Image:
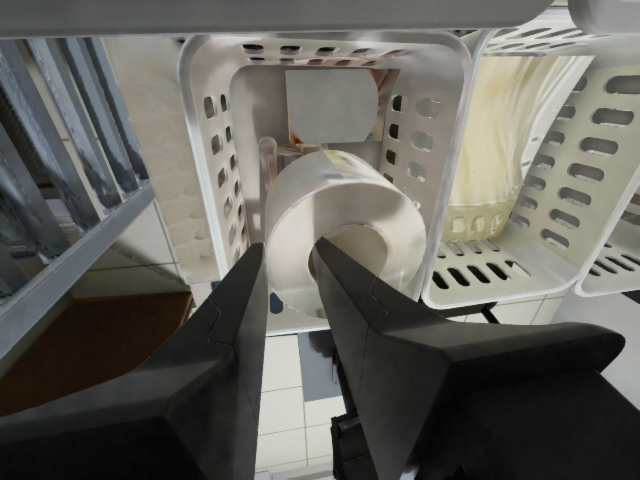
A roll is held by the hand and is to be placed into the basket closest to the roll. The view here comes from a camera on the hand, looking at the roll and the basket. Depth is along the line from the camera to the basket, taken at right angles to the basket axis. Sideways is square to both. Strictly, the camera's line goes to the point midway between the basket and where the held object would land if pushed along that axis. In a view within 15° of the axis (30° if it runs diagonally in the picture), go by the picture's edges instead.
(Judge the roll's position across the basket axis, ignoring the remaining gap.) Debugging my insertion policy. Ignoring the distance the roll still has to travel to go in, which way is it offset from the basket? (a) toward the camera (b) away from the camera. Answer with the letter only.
a

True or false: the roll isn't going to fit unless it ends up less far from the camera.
False

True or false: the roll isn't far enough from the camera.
True
